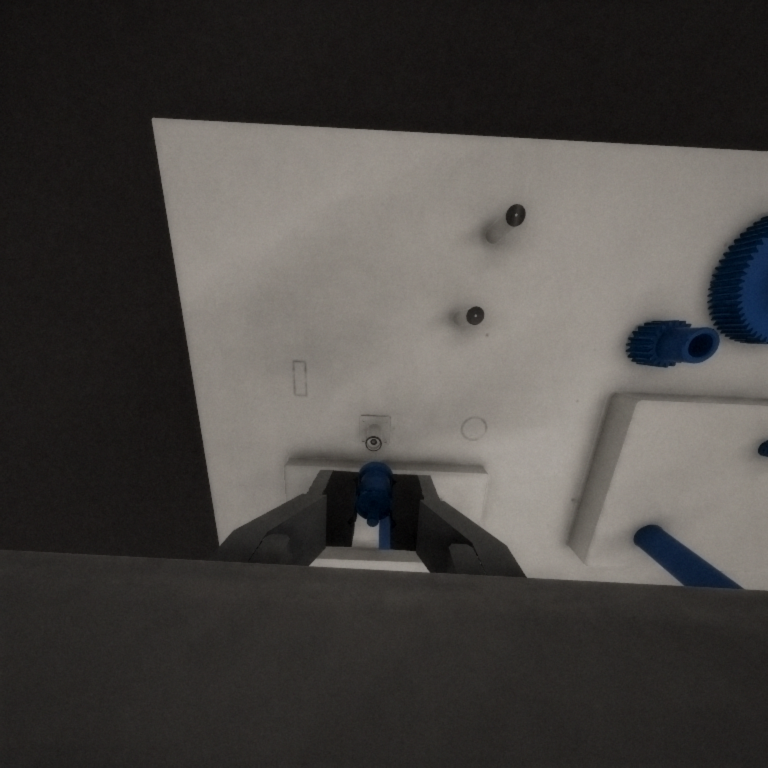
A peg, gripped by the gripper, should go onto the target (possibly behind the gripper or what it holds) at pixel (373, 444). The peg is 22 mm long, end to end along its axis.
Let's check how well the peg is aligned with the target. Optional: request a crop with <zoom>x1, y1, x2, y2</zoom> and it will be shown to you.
<zoom>310, 410, 450, 550</zoom>
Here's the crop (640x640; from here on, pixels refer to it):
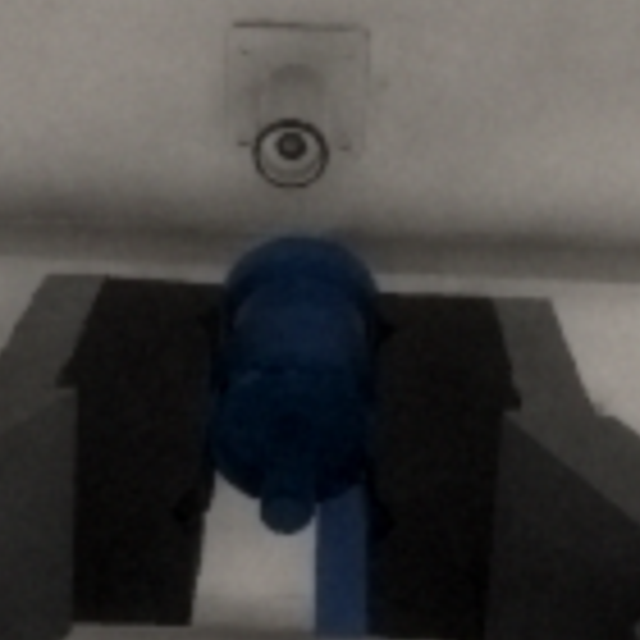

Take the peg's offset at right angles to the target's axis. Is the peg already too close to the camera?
No

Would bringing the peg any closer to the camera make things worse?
No

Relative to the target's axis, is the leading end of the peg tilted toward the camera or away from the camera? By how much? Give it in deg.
0 deg

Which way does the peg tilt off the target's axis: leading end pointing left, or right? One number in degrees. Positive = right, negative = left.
1
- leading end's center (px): (300, 306)
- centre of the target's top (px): (290, 156)
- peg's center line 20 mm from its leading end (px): (286, 488)
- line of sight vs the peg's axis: 36 deg
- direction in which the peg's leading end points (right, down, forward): [0.01, -0.23, 0.97]
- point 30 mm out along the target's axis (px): (273, 338)
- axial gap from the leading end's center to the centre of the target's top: 22.6 mm
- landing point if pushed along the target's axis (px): (308, 175)
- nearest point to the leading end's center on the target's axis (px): (278, 282)
